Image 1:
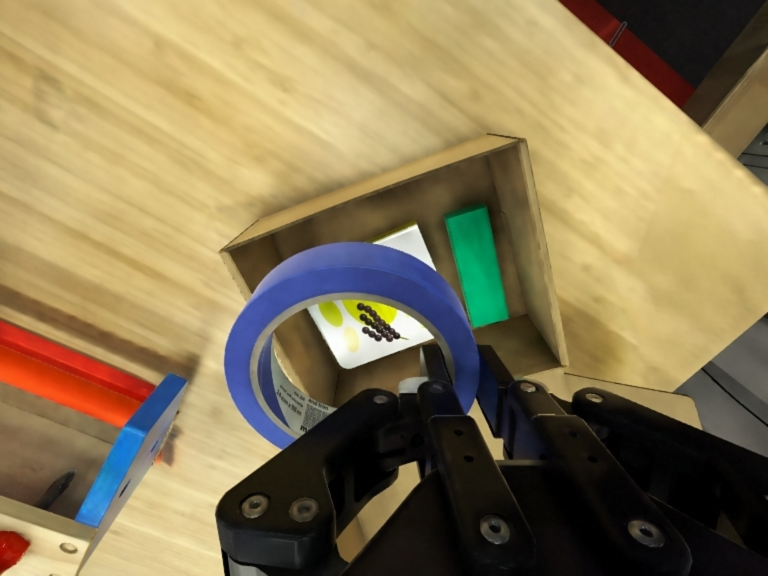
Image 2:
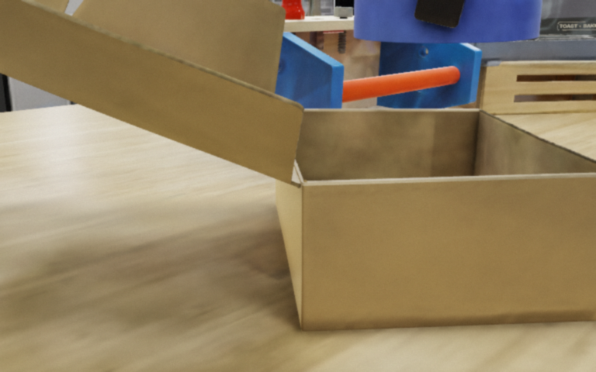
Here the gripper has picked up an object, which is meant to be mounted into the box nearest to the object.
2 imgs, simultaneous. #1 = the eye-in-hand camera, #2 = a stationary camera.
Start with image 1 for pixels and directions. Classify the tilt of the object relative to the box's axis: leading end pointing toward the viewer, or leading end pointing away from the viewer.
toward

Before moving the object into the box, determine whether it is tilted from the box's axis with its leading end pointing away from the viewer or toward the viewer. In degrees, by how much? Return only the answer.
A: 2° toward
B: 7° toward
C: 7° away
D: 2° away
A

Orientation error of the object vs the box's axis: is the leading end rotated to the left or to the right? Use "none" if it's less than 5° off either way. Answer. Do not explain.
none

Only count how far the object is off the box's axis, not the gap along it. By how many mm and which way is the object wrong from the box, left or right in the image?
26.6 mm left

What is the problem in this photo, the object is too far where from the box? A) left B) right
A

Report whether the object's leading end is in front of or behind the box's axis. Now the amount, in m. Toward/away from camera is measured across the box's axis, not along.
0.0136 m in front

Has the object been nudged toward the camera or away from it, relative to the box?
Toward it

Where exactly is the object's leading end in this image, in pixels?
[356, 347]

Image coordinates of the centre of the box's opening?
[407, 316]

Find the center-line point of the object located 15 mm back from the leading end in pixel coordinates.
[354, 367]

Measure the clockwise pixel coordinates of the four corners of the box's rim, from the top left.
[225, 249], [515, 141], [564, 373], [331, 438]

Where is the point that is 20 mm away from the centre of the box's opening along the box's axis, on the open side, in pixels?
[409, 333]

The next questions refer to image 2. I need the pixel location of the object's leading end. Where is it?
[443, 35]

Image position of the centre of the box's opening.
[408, 137]

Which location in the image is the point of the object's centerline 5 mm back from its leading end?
[444, 26]

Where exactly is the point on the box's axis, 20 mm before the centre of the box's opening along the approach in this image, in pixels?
[411, 102]

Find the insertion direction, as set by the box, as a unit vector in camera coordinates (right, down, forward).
[-0.02, 0.95, 0.30]

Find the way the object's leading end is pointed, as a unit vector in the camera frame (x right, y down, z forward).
[0.02, 0.95, 0.30]

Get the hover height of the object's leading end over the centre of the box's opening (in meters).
0.0550

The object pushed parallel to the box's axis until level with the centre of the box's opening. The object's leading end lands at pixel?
[435, 129]

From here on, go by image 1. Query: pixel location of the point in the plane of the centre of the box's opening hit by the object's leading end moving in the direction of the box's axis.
[362, 296]

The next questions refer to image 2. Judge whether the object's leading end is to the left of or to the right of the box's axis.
right

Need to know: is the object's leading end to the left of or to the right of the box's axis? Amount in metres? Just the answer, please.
0.0145 m right
